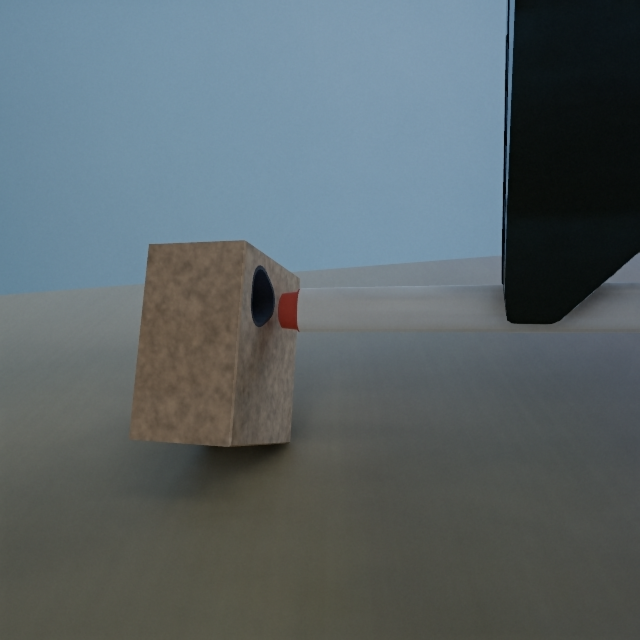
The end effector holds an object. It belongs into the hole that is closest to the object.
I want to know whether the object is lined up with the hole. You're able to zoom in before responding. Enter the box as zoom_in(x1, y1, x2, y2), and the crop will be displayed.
zoom_in(240, 170, 450, 380)
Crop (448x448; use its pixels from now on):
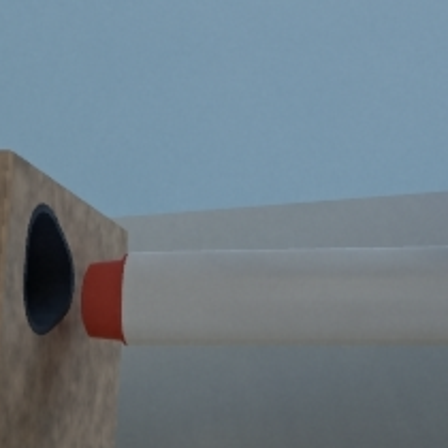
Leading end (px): (90, 301)
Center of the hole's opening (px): (48, 272)
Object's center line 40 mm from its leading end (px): (393, 299)
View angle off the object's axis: 72°
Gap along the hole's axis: 0.39 cm
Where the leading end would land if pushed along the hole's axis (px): (62, 301)
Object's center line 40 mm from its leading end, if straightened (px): (391, 300)

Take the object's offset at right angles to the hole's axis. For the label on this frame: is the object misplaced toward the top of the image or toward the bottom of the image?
Bottom

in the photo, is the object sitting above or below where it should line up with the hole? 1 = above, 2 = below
2

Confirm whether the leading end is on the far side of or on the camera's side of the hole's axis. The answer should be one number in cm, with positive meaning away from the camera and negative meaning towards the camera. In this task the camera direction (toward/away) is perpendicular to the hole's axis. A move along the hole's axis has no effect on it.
0.49

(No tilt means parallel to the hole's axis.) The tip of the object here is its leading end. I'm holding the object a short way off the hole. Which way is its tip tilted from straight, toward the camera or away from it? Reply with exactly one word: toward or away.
toward

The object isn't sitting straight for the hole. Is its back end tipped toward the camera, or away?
Away
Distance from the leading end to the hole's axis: 0.63 cm
